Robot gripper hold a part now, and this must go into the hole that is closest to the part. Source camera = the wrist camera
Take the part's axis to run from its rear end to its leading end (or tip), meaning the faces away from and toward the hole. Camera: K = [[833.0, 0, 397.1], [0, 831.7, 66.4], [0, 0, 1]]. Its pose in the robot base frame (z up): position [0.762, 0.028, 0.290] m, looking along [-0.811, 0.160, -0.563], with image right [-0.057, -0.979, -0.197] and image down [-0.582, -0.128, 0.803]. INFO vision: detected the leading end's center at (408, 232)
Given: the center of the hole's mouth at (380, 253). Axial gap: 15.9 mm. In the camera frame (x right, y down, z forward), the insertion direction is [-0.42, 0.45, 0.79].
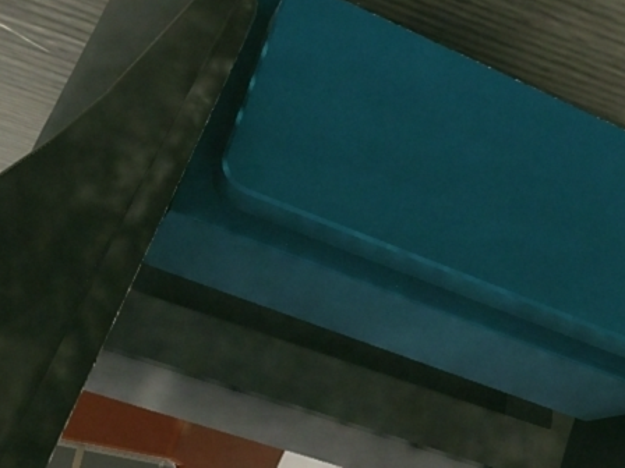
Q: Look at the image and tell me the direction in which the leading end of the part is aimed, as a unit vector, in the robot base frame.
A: [-0.88, 0.47, -0.01]
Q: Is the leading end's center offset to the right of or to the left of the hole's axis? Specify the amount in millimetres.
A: Left, 3 mm
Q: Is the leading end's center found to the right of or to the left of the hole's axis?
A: Left
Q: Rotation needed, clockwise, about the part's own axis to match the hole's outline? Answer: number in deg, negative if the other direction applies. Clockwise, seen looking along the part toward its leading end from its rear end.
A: -1
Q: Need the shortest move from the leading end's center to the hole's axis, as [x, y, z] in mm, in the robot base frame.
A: [-1.1, -2.0, -2.5]
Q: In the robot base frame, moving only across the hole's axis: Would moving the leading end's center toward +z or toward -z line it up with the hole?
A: -z
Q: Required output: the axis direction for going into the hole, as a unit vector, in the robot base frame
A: [-0.88, 0.48, 0.00]
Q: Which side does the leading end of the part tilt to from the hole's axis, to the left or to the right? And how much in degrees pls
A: 0°
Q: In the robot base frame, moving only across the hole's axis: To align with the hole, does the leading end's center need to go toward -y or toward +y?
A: -y
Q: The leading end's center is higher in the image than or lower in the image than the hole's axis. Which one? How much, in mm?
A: Lower, 2 mm
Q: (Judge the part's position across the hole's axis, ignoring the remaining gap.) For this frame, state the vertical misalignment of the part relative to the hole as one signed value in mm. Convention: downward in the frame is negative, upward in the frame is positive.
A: -2 mm
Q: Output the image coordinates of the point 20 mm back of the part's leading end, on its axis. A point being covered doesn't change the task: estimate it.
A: (480, 183)
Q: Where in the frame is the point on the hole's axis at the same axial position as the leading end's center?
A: (426, 222)
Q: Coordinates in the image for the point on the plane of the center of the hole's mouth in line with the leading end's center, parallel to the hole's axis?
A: (362, 263)
